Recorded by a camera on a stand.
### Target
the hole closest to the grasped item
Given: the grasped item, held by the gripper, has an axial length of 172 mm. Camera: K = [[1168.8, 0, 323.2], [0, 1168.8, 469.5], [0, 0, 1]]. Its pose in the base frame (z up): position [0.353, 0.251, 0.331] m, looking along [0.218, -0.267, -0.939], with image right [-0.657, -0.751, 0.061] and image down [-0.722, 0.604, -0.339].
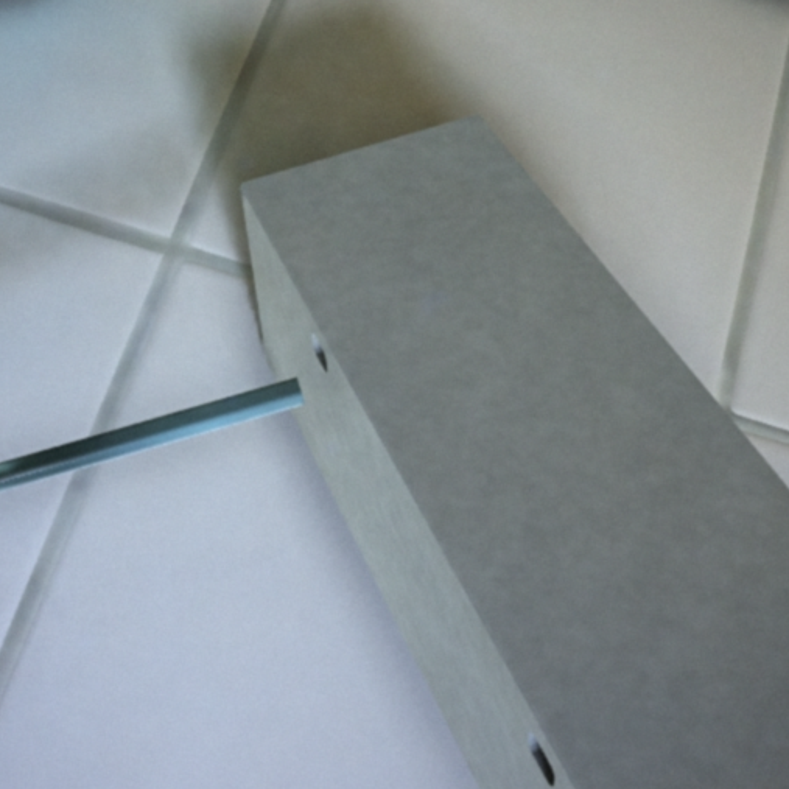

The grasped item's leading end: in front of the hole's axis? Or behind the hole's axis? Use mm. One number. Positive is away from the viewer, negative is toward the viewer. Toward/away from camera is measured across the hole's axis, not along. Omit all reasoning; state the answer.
-1.4
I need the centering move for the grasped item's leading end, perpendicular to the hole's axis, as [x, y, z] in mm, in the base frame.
[4.4, -1.6, 0.4]
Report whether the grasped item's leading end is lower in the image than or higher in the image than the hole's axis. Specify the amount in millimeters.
Lower, 4.5 mm
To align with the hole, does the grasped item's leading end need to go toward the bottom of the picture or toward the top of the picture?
Up
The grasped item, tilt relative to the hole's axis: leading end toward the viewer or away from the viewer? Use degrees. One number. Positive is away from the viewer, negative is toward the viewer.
-9
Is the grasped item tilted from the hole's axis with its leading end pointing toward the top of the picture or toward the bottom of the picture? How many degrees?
Down, 2°
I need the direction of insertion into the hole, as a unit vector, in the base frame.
[-0.34, -0.94, 0.00]
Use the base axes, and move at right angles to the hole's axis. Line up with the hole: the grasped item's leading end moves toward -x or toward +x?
+x
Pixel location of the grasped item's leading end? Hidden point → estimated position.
(300, 390)
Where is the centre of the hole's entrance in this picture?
(319, 352)
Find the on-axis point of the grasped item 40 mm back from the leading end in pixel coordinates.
(41, 465)
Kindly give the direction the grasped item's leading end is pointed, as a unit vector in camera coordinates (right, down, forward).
[0.96, -0.28, 0.03]
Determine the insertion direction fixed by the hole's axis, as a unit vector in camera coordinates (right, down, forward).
[0.93, -0.32, 0.18]
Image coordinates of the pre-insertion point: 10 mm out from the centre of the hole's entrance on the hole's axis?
(257, 372)
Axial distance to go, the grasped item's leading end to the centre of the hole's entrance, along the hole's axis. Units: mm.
4.8 mm
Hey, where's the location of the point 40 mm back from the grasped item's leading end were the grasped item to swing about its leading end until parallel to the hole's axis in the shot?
(39, 476)
